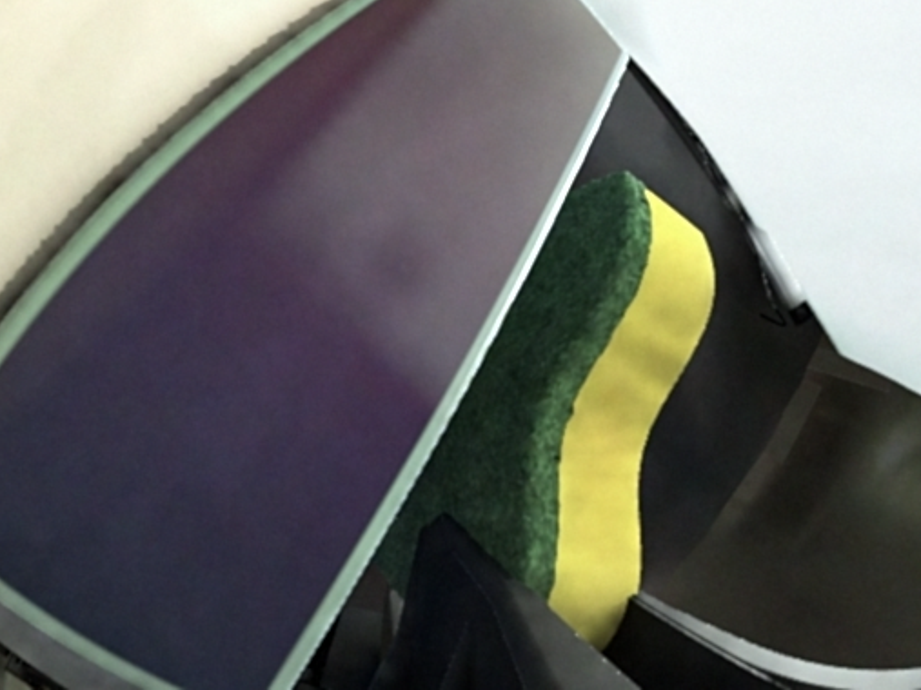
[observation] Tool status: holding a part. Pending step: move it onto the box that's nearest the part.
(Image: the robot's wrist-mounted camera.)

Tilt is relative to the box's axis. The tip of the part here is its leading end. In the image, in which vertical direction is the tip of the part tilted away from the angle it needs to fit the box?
Down
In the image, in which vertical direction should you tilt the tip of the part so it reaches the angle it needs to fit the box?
Up
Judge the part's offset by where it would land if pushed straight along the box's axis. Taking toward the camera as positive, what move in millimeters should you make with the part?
19 mm
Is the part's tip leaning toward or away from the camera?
It's leaning away from the camera.
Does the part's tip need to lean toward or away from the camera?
It needs to lean toward the camera.
